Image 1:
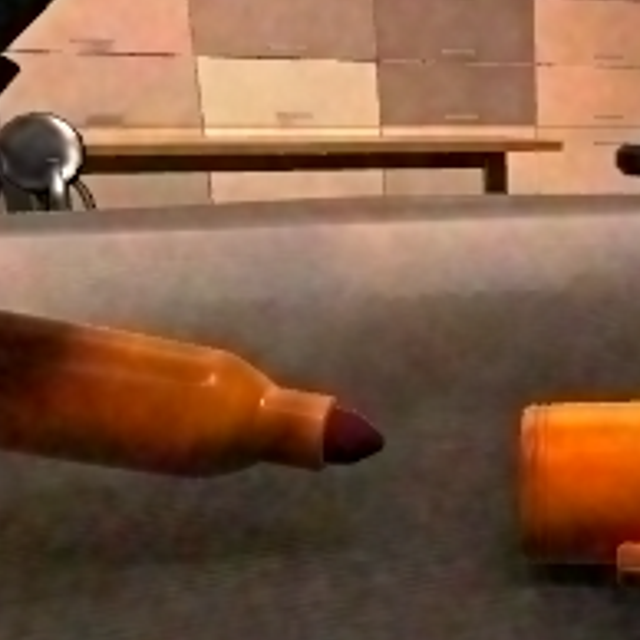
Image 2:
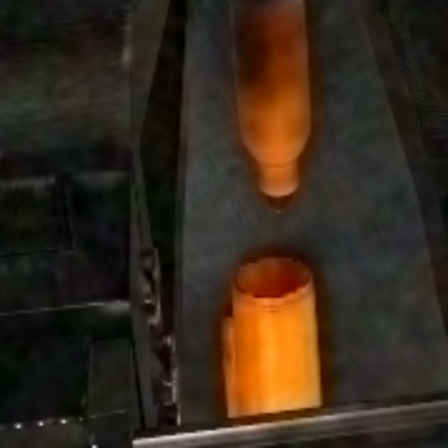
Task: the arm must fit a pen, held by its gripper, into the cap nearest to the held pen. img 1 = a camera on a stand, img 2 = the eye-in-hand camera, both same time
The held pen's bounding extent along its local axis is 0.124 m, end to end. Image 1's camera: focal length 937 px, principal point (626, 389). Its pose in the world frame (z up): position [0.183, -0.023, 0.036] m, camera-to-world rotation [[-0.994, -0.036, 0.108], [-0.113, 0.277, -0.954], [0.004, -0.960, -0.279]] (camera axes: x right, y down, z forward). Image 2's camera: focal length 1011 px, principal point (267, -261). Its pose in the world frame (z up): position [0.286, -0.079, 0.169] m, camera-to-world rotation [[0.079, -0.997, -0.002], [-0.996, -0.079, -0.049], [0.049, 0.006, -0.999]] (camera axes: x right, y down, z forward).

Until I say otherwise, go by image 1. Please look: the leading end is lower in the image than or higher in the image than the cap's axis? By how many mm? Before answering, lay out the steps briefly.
Leading end at (384, 444), cap at (526, 483)
Gap along the axis ≈ 12.0 mm
Pushed straight in, it lands at (526, 442)
Its miss has a component of 41.1 px toward the top of the picture
Scale that way ≈ 11.89 px/mm
Offset = 41.1 / 11.89 = 3.5 mm
Answer: Higher, 3.5 mm
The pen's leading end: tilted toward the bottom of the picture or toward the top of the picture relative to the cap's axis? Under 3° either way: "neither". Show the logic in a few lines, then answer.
Leading end at (384, 444)
30 mm back along its center line: (16, 382)
If it were straight, that would be at (24, 448)
The difference has a component of 64.6 px toward the top of the picture
At about 12.07 px/mm, that's 64.6 / 12.07 = 5.4 mm
Its tail end leans asin(5.4 / 30) = 10° that way, so its leading end points toward the bottom of the picture
Answer: Down
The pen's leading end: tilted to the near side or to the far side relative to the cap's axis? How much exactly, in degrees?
Far side, 4°
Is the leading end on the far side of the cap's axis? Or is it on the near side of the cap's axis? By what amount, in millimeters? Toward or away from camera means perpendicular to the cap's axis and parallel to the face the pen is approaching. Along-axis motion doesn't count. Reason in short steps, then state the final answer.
Image 1: leading end at (384, 444), cap at (526, 483)
Image 2: leading end at (280, 210), cap at (272, 277)
Let g be the gap along the axis, d the offset away from image 1's camera, and s the offset downward in image 1
s ≈ -3.5 mm
In image 1 it looks 11.9 mm out along the axis: 1.0 g - 0.08 d = 11.9
In image 2 it looks 2.0 mm across the axis (right is positive): 0.93 d - 0.37 s = 2.0
Solving: g = 12.0 mm, d = 0.8 mm
Answer: Far side, 0.8 mm
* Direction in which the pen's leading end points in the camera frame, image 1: [0.98, 0.17, 0.09]
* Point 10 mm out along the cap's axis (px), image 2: (268, 215)
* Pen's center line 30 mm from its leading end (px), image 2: (269, 36)
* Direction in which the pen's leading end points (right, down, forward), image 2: [0.06, 0.98, 0.19]
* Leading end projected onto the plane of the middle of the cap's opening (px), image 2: (285, 285)
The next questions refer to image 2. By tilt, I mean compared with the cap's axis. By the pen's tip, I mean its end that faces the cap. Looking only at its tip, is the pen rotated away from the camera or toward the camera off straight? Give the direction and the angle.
Away from the camera, 11°
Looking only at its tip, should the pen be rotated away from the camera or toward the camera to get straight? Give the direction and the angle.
Toward the camera, 11°
